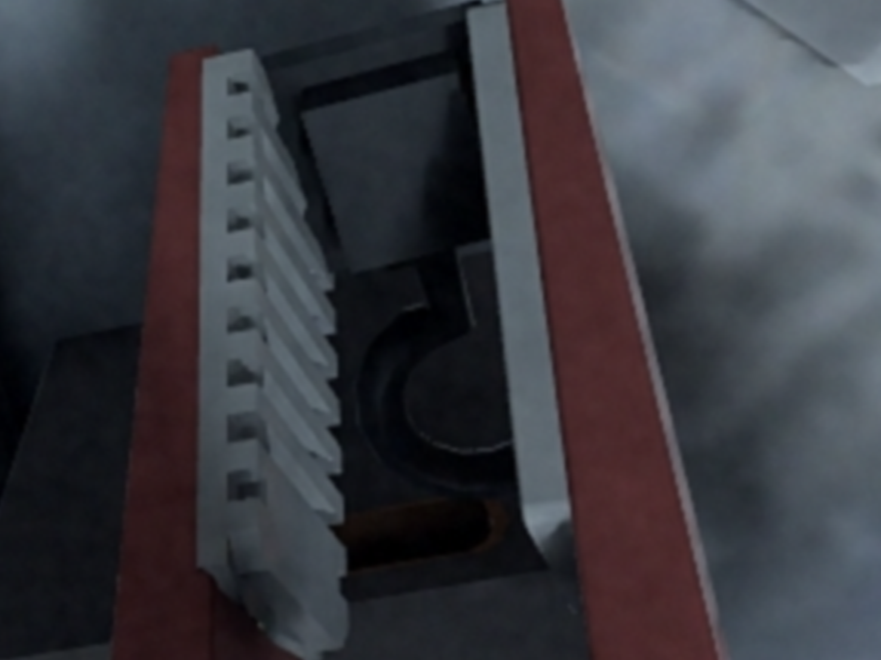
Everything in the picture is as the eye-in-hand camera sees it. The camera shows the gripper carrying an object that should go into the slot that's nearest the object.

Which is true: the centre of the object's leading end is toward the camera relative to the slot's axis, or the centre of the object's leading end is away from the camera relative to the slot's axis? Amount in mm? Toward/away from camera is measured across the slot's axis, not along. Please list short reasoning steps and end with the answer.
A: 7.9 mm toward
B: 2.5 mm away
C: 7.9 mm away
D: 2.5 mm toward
Leading end at [502, 494], slot at [376, 538]
Gap along the axis ≈ 6.8 mm
Pushed straight in, it lands at [521, 551]
Its miss has a component of 61.3 px toward the camera
Scale that way ≈ 7.75 px/mm
Offset = 61.3 / 7.75 = 7.9 mm
Answer: A

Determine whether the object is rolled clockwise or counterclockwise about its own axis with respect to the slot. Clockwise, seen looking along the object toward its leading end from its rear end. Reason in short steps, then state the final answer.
Across its leading end, its midline runs from [446, 507] to [559, 481]
Matched to the slot, that would run from [446, 504] to [559, 484]
So it's rolled about 5° counterclockwise
Answer: Counterclockwise

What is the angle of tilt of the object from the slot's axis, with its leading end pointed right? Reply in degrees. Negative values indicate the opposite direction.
-2

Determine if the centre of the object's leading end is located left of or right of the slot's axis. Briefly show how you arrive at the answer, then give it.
Leading end at [502, 494], slot at [376, 538]
Gap along the axis ≈ 6.8 mm
Pushed straight in, it lands at [521, 551]
Its miss has a component of 132.1 px right
Scale that way ≈ 11.09 px/mm
Offset = 132.1 / 11.09 = 11.9 mm
Answer: Right

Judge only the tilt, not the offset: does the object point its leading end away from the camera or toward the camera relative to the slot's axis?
Toward

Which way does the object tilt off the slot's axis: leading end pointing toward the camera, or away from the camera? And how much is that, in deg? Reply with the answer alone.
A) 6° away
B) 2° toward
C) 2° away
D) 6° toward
D

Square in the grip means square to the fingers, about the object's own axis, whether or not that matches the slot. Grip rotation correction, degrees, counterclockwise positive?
-7°

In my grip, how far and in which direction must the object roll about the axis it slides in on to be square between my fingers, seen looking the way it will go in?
7° clockwise

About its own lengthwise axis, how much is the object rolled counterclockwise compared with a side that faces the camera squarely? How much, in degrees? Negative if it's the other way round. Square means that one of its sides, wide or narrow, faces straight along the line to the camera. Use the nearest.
-5

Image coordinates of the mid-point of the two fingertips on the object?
[389, 92]

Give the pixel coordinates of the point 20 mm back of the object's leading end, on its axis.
[444, 297]

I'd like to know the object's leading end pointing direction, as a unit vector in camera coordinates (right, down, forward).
[0.27, 0.89, 0.36]
